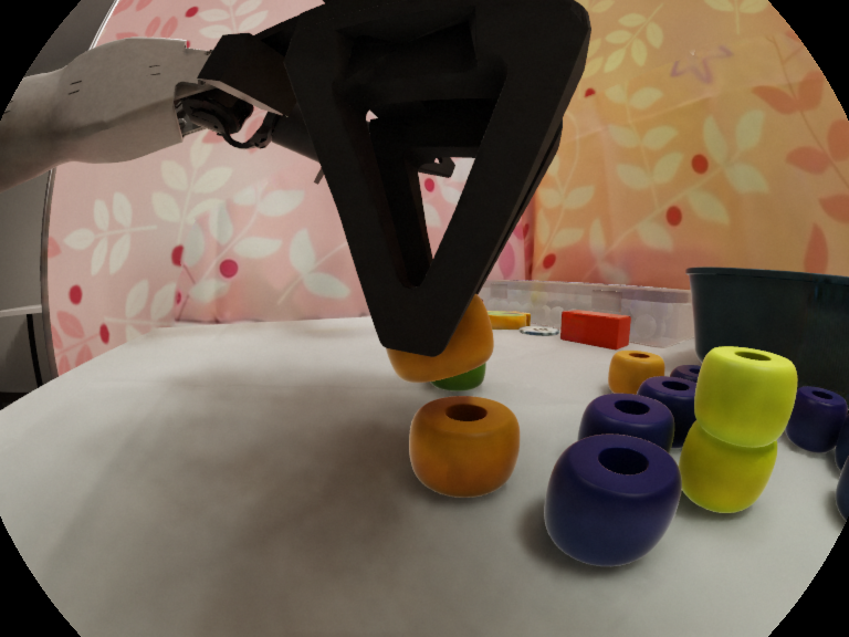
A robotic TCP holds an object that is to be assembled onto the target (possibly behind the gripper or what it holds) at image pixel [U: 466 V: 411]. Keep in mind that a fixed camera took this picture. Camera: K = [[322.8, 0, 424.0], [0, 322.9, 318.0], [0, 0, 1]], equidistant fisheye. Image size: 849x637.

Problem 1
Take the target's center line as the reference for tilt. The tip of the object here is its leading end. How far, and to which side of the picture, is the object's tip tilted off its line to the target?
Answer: 16° to the right
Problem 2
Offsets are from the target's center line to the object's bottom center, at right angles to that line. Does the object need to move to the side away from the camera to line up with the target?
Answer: No
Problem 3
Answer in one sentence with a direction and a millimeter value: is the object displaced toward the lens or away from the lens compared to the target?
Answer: It is displaced 8.7 mm away from the lens.
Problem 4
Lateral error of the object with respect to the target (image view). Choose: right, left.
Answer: Left
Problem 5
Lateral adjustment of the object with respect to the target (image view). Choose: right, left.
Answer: Right
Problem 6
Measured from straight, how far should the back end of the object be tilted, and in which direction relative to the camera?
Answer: 4°, toward the camera
